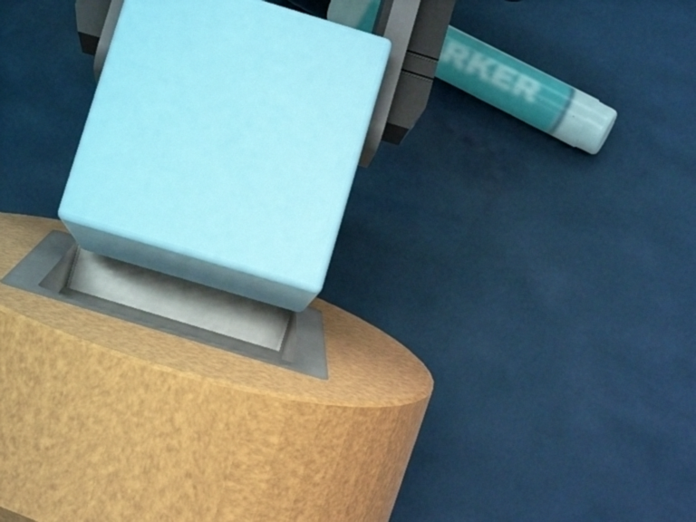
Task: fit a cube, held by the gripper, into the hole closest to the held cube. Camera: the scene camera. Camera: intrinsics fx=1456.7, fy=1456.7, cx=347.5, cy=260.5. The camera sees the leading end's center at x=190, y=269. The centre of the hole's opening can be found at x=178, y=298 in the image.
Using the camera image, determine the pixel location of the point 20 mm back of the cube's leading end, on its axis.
x=218, y=174
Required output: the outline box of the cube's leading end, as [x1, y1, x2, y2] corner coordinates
[55, 216, 320, 314]
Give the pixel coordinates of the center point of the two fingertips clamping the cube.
x=242, y=94
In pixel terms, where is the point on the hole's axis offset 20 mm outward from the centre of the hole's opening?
x=206, y=205
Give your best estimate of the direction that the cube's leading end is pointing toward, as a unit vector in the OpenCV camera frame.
[-0.27, 0.95, -0.13]
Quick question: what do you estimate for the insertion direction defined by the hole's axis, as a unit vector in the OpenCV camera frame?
[-0.30, 0.94, 0.16]
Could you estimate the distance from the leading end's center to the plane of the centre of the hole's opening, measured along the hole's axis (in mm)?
8
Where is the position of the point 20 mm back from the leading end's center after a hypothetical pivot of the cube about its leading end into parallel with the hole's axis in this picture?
x=219, y=174
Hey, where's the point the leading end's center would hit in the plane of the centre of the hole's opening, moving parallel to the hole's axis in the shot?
x=178, y=308
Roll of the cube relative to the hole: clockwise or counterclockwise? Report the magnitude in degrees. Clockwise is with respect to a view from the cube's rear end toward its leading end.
2° clockwise
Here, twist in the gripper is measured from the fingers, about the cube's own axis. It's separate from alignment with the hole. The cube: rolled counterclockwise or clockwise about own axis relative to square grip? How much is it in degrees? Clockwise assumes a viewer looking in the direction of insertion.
0°
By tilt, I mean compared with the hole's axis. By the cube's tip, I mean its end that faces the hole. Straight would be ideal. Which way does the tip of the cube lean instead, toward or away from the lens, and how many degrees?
Toward the lens, 17°
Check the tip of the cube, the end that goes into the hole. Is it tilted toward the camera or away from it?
Toward the camera
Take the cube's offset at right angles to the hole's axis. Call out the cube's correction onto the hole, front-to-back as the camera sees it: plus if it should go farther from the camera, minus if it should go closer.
+9 mm
